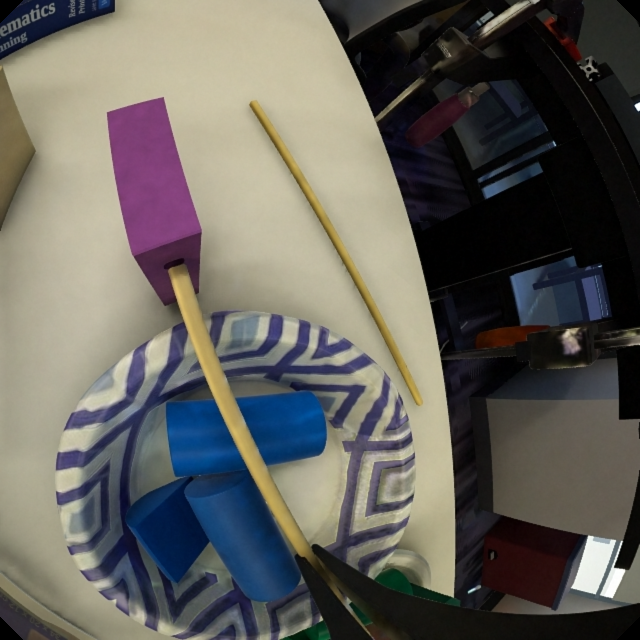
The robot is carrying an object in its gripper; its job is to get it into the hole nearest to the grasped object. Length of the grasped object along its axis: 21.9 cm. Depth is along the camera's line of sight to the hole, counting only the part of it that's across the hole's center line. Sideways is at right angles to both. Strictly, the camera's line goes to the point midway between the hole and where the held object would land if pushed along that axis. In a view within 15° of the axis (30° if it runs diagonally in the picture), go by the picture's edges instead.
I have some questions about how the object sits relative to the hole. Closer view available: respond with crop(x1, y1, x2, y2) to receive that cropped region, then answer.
crop(100, 210, 240, 350)
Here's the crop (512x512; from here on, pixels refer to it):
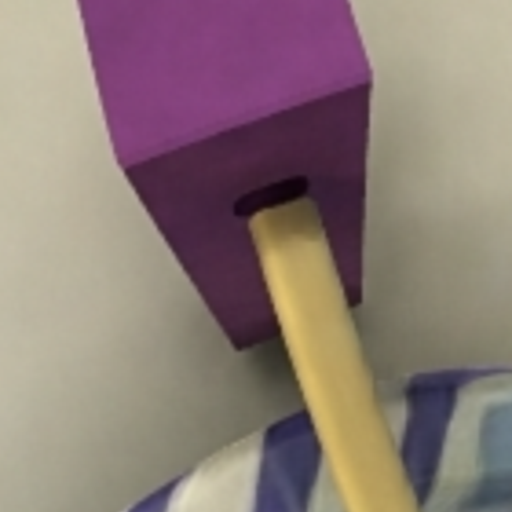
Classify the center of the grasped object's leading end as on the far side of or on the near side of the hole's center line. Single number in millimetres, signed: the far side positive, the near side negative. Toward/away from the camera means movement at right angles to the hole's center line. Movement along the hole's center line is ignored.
-4
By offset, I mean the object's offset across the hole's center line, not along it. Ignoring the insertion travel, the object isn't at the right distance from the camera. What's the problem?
It's too close to the camera.
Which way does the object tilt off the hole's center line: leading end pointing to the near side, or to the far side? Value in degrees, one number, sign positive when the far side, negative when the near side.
-3.5
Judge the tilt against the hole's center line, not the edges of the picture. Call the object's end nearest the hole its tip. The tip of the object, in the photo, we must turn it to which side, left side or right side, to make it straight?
left
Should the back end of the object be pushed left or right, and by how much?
Right, 1.6°
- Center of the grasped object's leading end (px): [281, 210]
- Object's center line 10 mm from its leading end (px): [322, 342]
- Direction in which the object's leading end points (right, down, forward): [-0.33, -0.94, -0.09]
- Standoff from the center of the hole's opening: 2 mm
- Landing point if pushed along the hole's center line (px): [271, 180]
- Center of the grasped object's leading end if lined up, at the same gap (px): [280, 226]
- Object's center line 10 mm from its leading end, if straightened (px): [326, 339]
